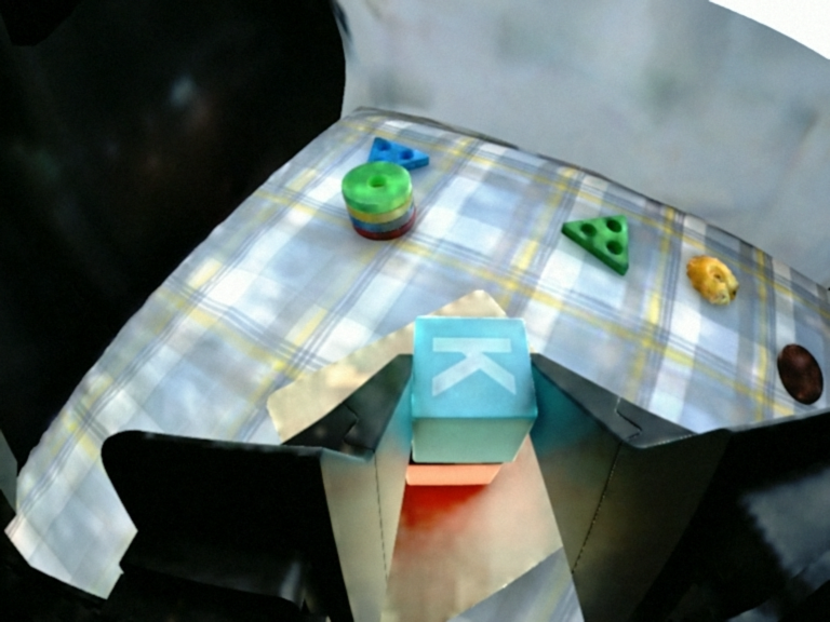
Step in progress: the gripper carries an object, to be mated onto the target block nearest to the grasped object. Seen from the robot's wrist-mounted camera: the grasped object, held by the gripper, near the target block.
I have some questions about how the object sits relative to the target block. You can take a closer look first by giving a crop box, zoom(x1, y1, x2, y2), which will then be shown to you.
zoom(310, 300, 530, 520)
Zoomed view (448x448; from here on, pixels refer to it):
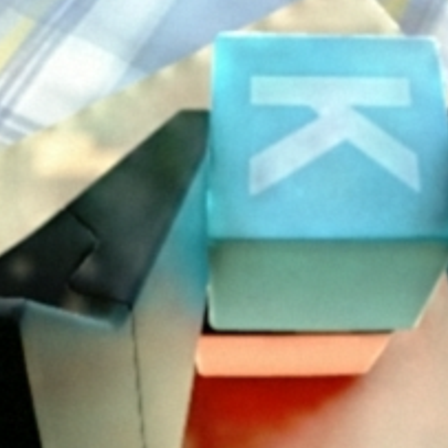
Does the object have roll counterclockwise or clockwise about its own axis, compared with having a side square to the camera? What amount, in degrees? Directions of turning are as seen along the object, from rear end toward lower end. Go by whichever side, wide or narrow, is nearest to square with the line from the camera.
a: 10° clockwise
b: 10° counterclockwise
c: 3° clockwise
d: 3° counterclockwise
b
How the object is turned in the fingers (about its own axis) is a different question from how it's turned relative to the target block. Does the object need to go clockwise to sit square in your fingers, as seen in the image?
No
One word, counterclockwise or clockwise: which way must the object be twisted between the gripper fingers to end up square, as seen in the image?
counterclockwise
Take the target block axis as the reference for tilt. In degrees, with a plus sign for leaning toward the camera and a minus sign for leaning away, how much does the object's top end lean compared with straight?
-6°
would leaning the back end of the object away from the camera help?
no
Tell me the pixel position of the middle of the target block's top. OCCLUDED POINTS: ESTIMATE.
(292, 241)
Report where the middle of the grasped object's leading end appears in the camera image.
(312, 240)
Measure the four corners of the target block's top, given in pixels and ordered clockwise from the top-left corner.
(194, 152), (383, 151), (398, 333), (190, 337)
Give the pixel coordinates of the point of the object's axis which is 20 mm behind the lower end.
(324, 172)
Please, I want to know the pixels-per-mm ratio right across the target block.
6.7
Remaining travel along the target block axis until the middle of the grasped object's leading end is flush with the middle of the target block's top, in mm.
1.5 mm
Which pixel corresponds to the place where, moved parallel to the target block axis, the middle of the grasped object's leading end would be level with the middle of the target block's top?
(311, 243)
